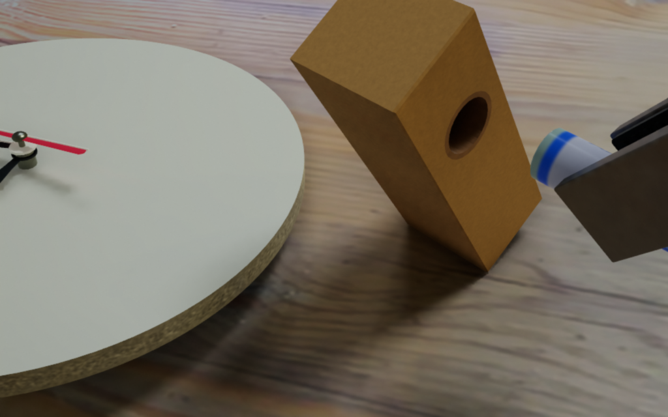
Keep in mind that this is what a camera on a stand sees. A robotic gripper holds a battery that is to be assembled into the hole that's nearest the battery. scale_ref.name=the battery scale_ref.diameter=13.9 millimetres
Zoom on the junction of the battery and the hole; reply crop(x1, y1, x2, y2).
crop(410, 10, 610, 210)
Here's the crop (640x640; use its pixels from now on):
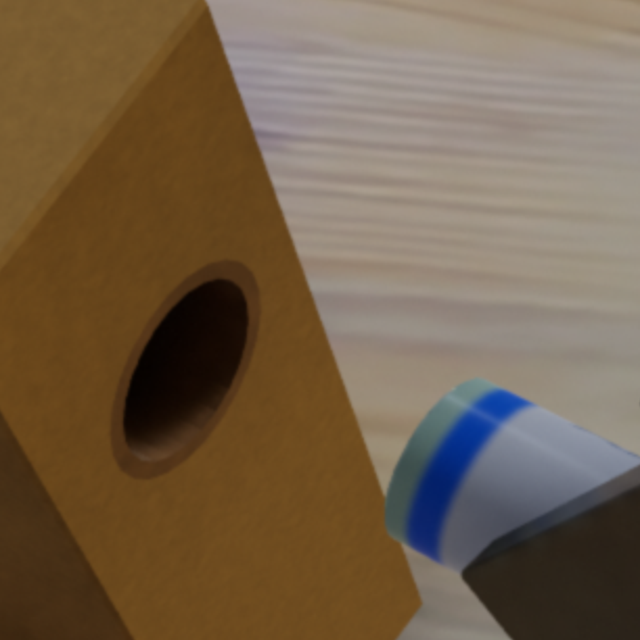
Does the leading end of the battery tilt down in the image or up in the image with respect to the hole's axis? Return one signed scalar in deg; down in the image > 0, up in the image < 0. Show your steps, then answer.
Leading end at (433, 456)
10 mm back along its center line: (546, 515)
If it were straight, that would be at (546, 511)
The difference has a component of 3.9 px down in the image
At about 13.49 px/mm, that's 3.9 / 13.49 = 0.3 mm
Its rear end leans asin(0.3 / 10) = 2° that way, so its leading end points up in the image
Answer: -2
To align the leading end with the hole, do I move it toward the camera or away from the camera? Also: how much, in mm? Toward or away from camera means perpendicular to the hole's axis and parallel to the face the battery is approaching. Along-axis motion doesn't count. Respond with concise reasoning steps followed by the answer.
Leading end at (433, 456), hole at (186, 371)
Gap along the axis ≈ 23.9 mm
Pushed straight in, it lands at (188, 337)
Its miss has a component of 14.3 px toward the camera
Scale that way ≈ 5.75 px/mm
Offset = 14.3 / 5.75 = 2.5 mm
Answer: 2.5 mm away
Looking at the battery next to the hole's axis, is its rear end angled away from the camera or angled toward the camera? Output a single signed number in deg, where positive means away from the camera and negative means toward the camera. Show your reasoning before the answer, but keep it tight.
If it were straight, the battery would be seen about 67° from end-on
It's seen about 70° from end-on
Its rear end leans 70 - 67 = 3° away from the camera, so its leading end points toward the camera
Answer: 3
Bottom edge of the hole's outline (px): (141, 460)
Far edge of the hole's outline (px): (228, 391)
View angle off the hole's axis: 62 deg
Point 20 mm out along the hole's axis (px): (387, 470)
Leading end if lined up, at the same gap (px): (429, 491)
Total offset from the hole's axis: 3.5 mm
